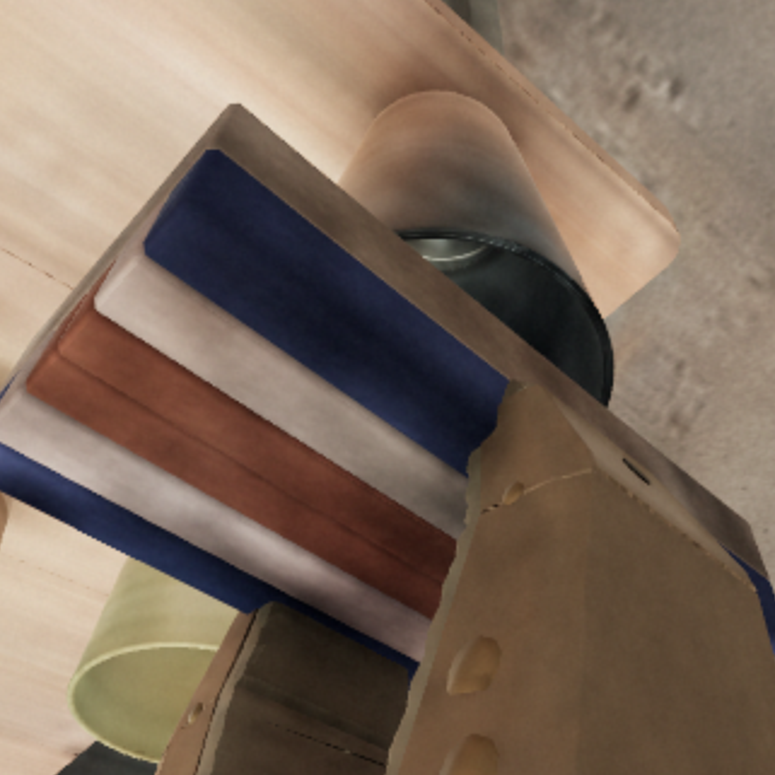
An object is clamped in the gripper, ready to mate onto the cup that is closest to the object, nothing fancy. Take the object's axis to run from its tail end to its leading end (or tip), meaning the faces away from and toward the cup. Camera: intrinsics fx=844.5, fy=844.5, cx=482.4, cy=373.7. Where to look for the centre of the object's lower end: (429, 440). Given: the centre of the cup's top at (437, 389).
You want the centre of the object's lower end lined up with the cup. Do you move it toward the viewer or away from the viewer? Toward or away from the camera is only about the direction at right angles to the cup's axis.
away
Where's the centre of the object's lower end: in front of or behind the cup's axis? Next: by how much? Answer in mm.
5.9 mm in front
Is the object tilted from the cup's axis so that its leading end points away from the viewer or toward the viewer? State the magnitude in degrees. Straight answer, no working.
1 deg away
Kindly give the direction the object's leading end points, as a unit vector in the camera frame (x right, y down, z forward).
[-0.03, -0.62, 0.78]
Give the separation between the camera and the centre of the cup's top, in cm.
17.7 cm
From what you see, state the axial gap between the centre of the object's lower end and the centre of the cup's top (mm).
21.0
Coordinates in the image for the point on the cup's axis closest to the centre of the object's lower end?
(437, 462)
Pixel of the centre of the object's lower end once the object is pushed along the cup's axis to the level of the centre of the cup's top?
(429, 368)
